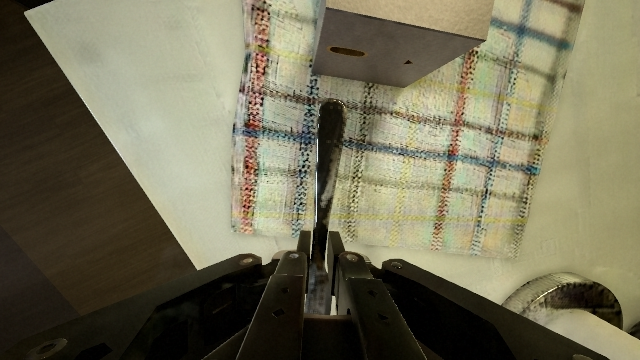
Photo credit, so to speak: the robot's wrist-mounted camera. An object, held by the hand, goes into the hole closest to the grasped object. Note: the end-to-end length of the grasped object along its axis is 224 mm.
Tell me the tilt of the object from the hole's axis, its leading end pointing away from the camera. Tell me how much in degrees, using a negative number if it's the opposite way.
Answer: 1
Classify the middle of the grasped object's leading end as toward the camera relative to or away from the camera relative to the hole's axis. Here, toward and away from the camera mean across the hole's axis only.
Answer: away
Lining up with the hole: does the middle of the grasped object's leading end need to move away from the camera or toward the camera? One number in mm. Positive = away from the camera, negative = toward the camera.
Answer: -4.0
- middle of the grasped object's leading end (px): (334, 98)
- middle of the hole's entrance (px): (347, 51)
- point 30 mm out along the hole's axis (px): (341, 105)
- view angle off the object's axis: 73°
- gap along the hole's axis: 25.1 mm
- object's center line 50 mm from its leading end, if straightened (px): (326, 178)
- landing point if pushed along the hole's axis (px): (338, 54)
